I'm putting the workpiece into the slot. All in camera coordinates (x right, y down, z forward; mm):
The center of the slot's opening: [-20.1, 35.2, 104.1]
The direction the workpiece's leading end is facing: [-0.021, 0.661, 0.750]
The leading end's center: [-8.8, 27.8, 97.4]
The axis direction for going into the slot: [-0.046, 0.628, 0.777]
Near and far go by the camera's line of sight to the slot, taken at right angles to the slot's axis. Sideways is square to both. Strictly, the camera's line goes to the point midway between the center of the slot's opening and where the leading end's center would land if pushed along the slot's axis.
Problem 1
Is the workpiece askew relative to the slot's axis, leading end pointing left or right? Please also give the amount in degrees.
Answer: 1° right
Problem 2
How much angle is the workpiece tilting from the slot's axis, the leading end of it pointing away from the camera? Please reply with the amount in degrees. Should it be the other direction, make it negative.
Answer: -3
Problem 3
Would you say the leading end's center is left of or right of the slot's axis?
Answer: right
